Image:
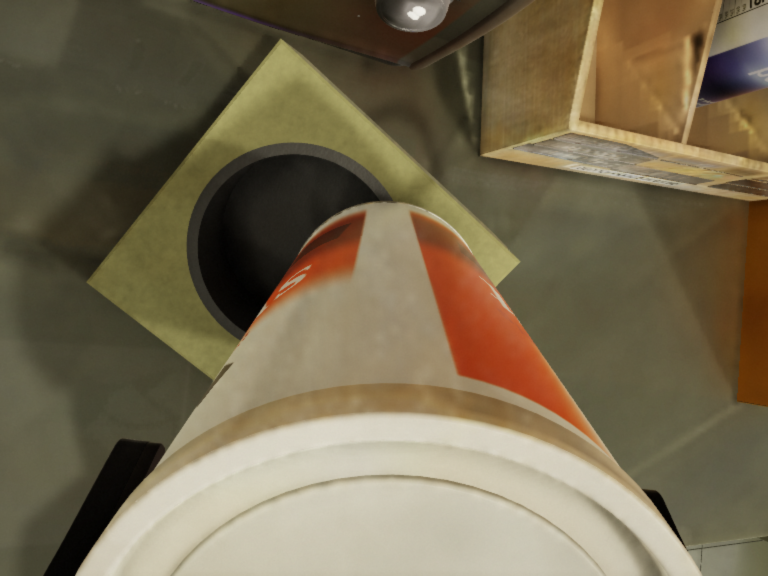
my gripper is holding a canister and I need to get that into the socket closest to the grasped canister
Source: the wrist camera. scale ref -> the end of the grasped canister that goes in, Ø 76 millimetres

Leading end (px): (385, 296)
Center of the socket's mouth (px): (297, 255)
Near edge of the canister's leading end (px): (409, 203)
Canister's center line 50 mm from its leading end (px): (385, 339)
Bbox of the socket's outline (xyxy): [198, 154, 396, 347]
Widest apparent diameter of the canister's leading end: 192 px
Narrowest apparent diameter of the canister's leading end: 184 px
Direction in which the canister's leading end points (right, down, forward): [0.00, -0.26, 0.97]
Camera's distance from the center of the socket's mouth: 24.2 cm
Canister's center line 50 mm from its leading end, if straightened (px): (387, 342)
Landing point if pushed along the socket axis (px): (385, 294)
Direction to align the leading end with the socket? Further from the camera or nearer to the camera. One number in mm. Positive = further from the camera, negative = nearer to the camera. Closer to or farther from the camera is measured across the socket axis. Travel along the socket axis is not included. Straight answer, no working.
-7.5
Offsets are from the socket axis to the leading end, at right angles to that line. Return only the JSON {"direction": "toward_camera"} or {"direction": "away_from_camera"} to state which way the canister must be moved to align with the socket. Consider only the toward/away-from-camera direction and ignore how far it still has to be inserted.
{"direction": "toward_camera"}
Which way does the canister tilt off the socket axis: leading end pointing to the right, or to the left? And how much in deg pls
Right, 0.7 degrees
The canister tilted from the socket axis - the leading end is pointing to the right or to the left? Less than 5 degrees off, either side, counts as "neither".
neither
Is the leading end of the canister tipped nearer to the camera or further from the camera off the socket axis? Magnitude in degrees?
Further, 1.0 degrees
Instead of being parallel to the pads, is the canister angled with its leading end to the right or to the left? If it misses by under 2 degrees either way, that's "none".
none
